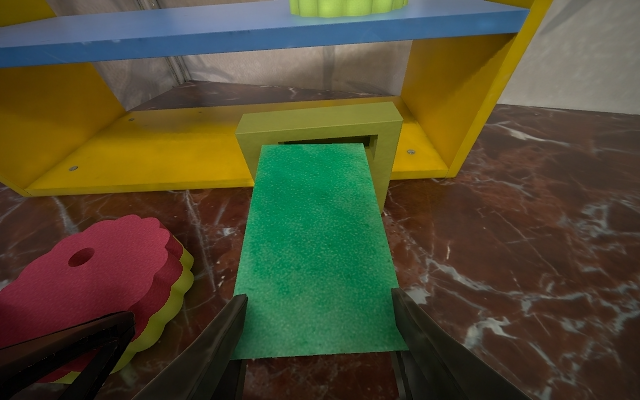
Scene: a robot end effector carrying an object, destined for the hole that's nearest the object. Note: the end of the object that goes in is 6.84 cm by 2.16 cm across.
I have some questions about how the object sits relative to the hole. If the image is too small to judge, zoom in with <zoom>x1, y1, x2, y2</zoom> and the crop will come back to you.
<zoom>140, 40, 500, 400</zoom>
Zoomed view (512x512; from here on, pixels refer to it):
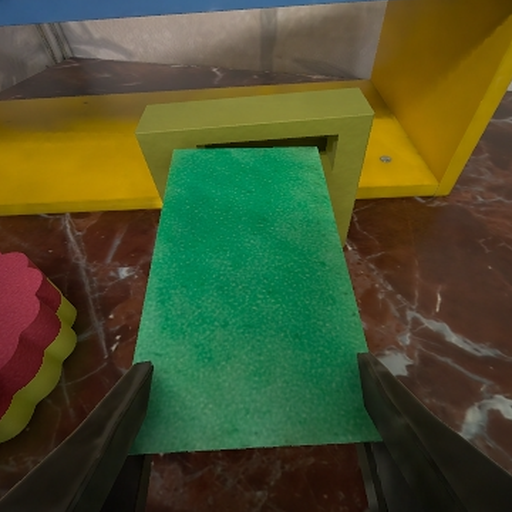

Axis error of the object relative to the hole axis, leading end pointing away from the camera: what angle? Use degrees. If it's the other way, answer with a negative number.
-6

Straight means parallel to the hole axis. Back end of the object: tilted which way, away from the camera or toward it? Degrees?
Away from the camera, 6°

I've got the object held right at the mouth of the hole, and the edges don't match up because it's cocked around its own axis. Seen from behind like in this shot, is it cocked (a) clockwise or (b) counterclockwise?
a

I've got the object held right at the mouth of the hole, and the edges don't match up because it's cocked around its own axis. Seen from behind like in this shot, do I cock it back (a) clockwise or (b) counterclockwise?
b
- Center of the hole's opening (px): (267, 158)
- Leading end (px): (246, 164)
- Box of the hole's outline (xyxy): [196, 133, 338, 181]
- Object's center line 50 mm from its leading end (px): (249, 247)
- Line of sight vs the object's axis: 41°
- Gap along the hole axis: 3.8 mm
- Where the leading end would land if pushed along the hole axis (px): (246, 160)
